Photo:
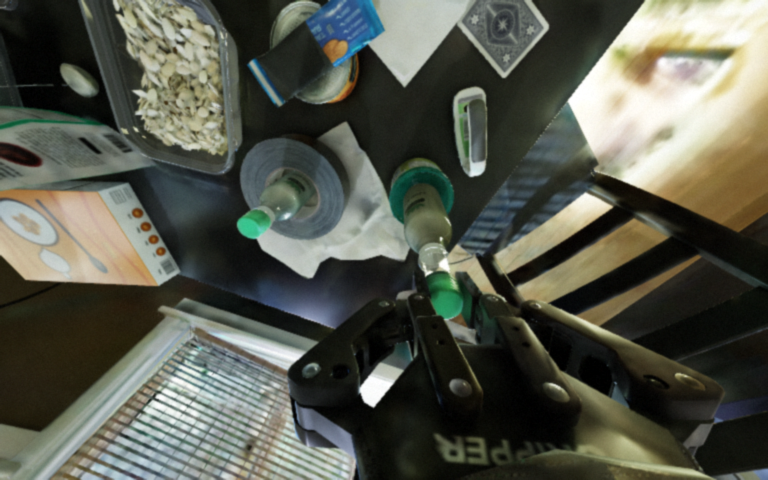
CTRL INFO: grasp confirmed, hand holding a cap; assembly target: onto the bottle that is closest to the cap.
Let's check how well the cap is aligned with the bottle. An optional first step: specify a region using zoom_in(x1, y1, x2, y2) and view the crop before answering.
zoom_in(390, 250, 490, 350)
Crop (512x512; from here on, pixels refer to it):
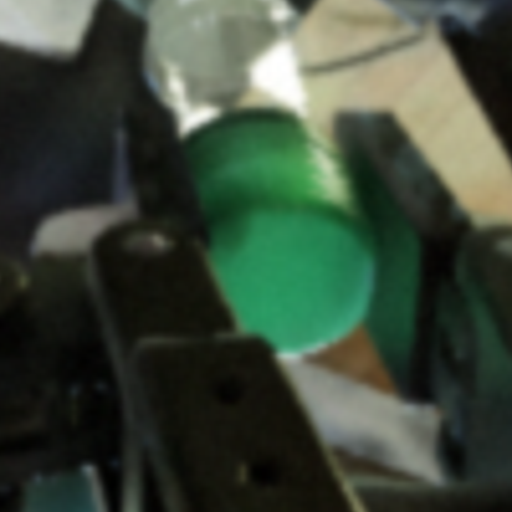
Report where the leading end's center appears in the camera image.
(252, 182)
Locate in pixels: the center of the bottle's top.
(241, 135)
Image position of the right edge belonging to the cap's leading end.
(344, 165)
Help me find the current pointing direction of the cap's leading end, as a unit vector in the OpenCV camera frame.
[0.06, -0.43, 0.90]
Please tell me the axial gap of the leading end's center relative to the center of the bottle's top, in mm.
10.1 mm
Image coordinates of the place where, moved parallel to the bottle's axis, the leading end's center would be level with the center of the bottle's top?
(242, 135)
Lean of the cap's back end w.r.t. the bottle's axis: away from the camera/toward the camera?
Toward
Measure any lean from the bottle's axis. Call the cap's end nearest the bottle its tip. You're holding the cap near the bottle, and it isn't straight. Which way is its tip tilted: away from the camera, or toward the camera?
away
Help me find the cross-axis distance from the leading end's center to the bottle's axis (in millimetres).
0.1 mm
